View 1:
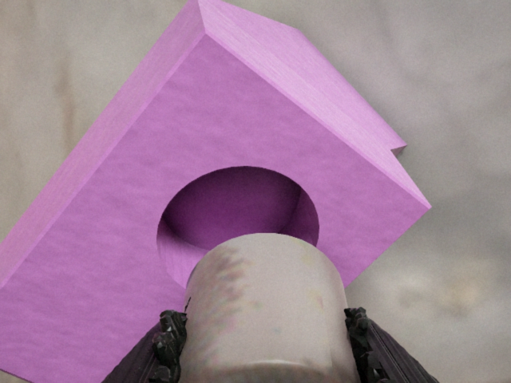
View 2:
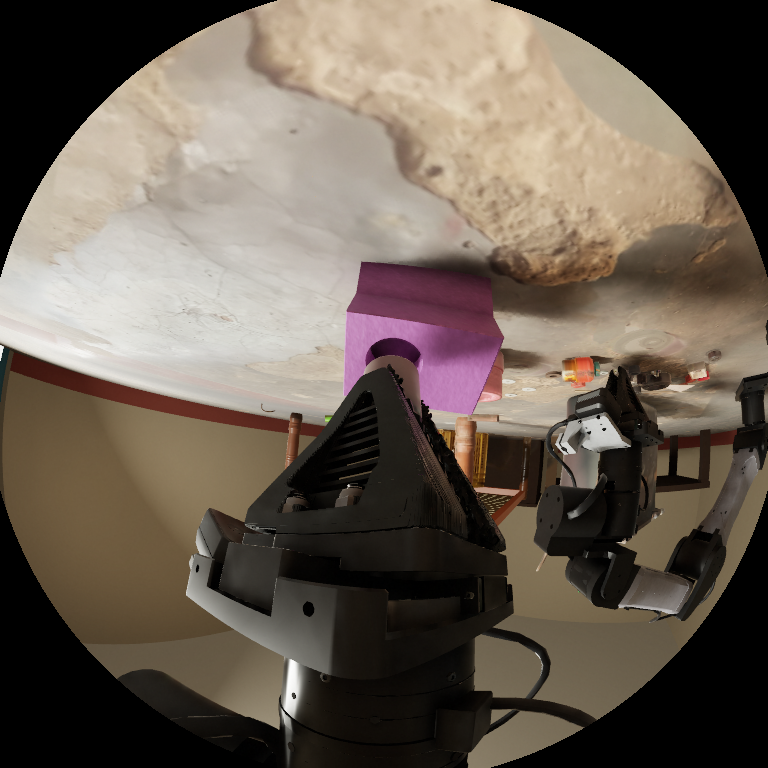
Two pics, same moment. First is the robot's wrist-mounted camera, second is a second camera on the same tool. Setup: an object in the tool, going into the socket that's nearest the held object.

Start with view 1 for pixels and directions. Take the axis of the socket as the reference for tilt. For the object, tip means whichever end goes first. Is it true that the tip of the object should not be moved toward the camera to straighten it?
No
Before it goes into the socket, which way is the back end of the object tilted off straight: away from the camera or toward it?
The back end is tilted 2° toward the camera.
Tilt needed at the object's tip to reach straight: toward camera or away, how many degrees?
Toward, 2°
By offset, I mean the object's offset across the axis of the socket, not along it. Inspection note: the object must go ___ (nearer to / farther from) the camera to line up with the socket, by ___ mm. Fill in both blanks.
Nearer to, 2.1 mm
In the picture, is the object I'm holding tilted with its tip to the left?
No
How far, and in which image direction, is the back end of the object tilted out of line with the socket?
7° to the left
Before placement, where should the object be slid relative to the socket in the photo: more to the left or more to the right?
It should be slid more to the left.
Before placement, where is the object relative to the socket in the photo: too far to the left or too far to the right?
It's too far to the right.
